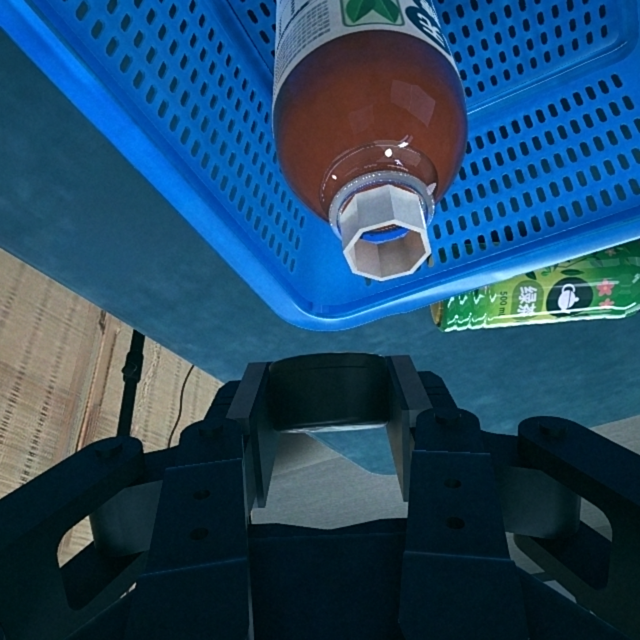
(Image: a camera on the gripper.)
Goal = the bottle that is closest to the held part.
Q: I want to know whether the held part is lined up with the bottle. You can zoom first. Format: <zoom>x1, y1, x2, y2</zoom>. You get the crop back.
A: <zoom>160, 120, 490, 450</zoom>
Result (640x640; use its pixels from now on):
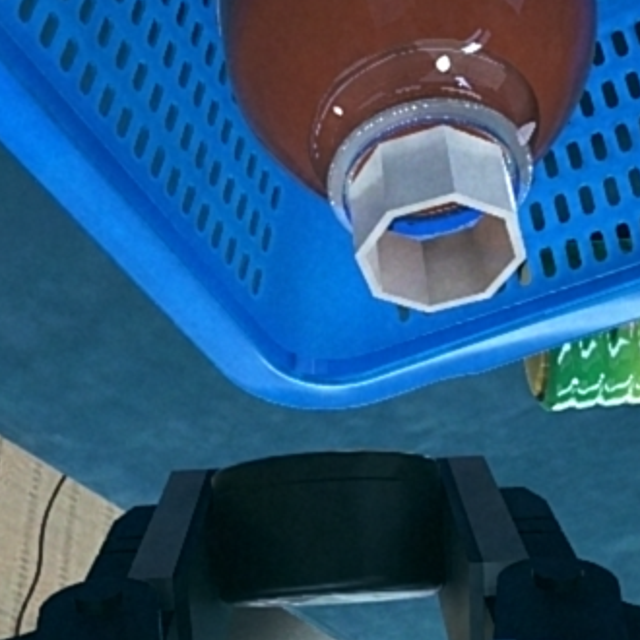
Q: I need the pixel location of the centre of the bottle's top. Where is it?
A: [441, 257]
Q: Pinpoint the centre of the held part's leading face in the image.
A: [325, 470]
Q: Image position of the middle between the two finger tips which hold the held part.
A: [331, 545]
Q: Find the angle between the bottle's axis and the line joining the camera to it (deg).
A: 48°
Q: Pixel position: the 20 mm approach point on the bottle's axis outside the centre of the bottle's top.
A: [457, 365]
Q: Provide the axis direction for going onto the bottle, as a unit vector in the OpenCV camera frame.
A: [-0.04, -0.81, 0.59]
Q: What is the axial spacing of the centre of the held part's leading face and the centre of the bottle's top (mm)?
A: 31.8 mm
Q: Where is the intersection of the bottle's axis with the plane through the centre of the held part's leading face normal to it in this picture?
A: [468, 437]
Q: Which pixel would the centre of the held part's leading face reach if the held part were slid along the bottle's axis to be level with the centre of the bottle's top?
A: [315, 292]
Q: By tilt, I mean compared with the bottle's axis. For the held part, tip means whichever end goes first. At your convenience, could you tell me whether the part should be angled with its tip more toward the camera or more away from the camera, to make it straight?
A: Away
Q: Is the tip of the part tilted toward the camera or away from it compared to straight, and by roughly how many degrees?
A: Toward the camera, 22°
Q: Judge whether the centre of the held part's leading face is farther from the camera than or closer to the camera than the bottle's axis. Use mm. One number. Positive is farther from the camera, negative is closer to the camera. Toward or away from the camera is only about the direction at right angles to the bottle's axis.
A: 4.9
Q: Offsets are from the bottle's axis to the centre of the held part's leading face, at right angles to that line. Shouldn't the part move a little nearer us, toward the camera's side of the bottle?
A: Yes
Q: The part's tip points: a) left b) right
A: b
